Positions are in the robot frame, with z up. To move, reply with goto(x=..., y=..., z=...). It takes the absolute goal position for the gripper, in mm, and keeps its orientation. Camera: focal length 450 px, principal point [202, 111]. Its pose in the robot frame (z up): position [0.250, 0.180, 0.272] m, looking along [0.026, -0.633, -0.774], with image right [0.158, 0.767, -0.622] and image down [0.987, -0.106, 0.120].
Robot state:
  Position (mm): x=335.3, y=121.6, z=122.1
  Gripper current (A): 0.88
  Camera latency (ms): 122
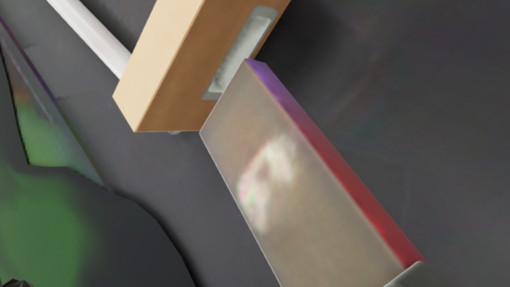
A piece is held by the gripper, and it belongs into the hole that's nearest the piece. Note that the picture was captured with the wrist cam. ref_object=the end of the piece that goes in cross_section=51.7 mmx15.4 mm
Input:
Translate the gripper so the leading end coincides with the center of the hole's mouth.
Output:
goto(x=312.9, y=118.2, z=103.3)
